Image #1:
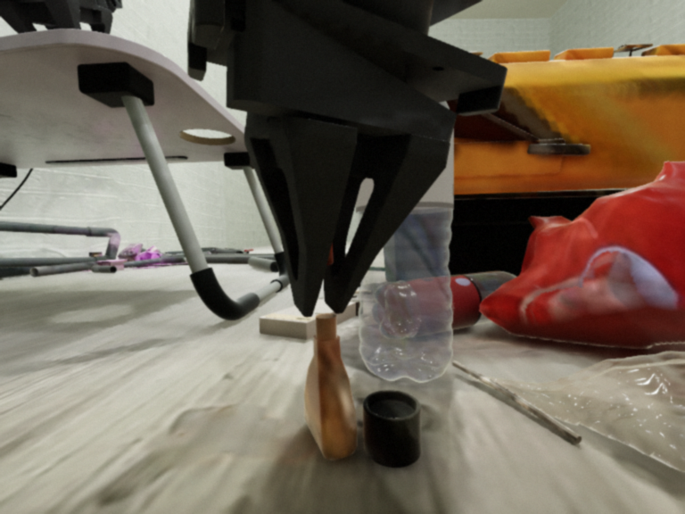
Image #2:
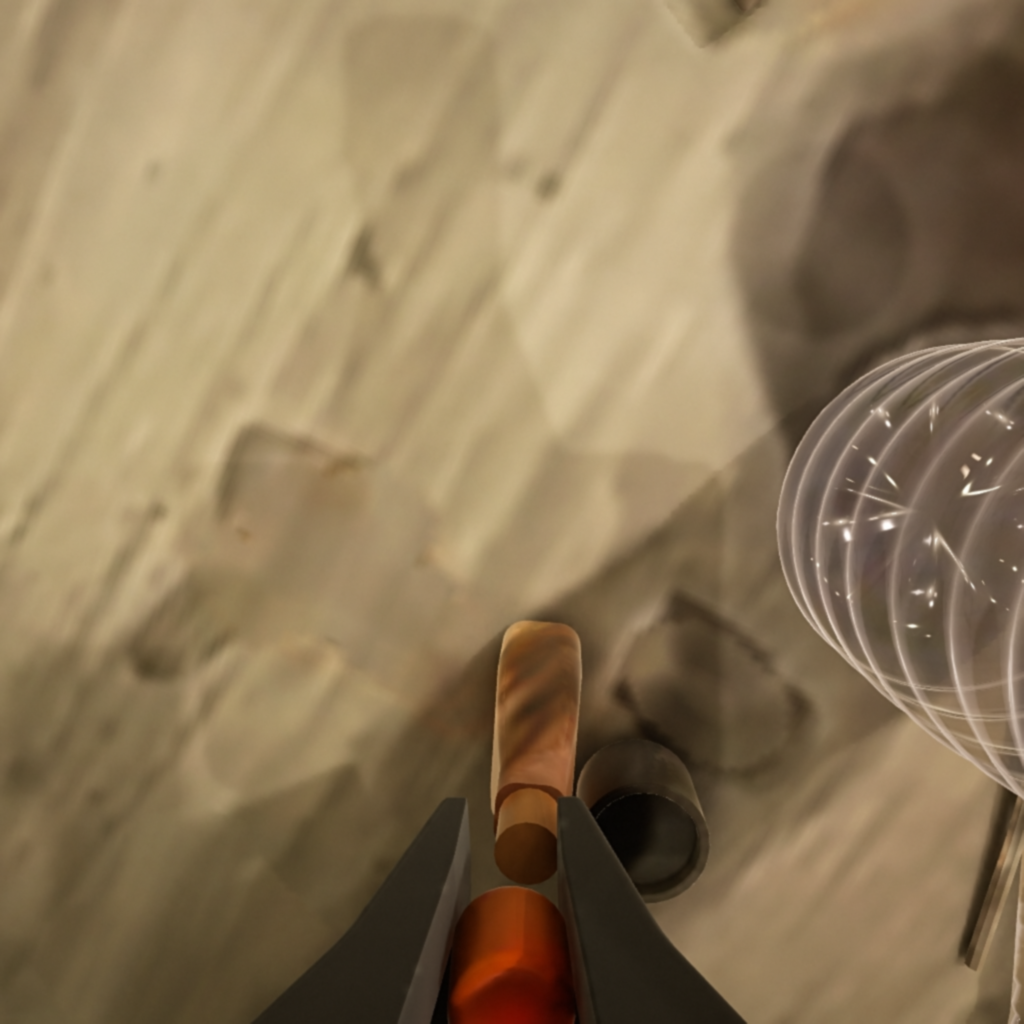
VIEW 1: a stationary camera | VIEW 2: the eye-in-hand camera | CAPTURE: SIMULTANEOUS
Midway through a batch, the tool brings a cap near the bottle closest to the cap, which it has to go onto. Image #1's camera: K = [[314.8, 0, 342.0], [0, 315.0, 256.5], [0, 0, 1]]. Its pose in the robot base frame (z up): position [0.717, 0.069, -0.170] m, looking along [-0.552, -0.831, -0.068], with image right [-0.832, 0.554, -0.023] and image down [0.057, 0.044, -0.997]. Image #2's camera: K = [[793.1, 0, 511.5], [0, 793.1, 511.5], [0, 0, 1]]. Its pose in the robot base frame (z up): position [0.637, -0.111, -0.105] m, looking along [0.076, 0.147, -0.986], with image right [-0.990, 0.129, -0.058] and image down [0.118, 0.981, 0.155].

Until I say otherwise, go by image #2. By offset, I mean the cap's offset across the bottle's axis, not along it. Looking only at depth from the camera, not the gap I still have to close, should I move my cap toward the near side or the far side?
Toward the far side.
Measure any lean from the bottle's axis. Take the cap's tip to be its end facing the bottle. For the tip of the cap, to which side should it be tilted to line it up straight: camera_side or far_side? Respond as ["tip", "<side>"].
["tip", "camera_side"]
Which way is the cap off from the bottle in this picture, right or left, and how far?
Left, 1 mm
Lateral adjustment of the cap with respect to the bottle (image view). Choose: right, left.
Right
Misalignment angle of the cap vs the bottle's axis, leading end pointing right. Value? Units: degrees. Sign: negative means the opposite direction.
-3
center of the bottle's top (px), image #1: (326, 315)
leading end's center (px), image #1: (319, 264)
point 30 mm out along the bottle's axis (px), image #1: (324, 247)
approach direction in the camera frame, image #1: [0.02, 1.00, 0.07]
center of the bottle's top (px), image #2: (527, 853)
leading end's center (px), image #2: (511, 937)
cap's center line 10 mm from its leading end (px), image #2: (511, 997)
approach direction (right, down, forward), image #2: [0.06, -0.15, 0.99]
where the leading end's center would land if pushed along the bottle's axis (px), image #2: (520, 825)
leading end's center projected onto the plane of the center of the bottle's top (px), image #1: (320, 314)
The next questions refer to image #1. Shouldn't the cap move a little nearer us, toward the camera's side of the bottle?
Yes
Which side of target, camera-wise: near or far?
Far.
